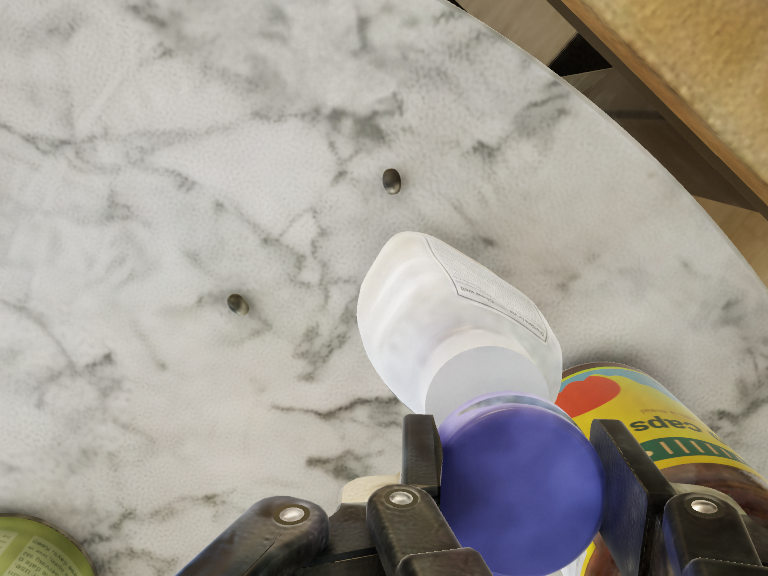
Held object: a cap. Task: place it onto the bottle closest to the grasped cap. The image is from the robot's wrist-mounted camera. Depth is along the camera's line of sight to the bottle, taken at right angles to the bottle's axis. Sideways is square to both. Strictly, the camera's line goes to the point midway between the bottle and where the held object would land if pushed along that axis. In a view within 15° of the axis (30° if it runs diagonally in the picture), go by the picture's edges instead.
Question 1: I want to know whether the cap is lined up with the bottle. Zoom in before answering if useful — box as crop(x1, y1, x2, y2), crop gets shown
crop(380, 276, 680, 576)
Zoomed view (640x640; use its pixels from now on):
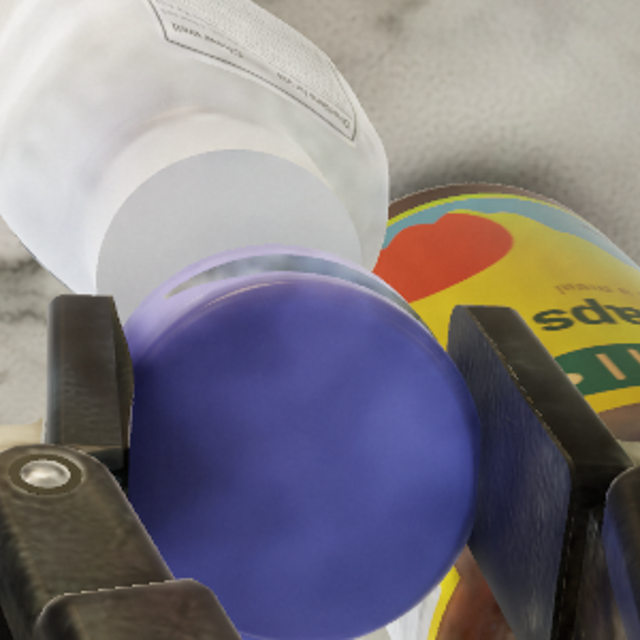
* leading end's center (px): [273, 418]
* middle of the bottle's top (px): [229, 278]
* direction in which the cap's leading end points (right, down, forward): [0.01, -0.12, 0.99]
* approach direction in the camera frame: [-0.03, -0.24, 0.97]
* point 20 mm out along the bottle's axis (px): [258, 346]
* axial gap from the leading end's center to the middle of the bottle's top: 31.1 mm
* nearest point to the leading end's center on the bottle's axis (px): [278, 391]
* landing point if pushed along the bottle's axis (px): [225, 301]
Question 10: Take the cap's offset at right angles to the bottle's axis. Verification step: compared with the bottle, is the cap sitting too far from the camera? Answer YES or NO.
YES
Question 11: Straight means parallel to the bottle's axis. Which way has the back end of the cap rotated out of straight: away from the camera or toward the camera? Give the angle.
Toward the camera, 7°
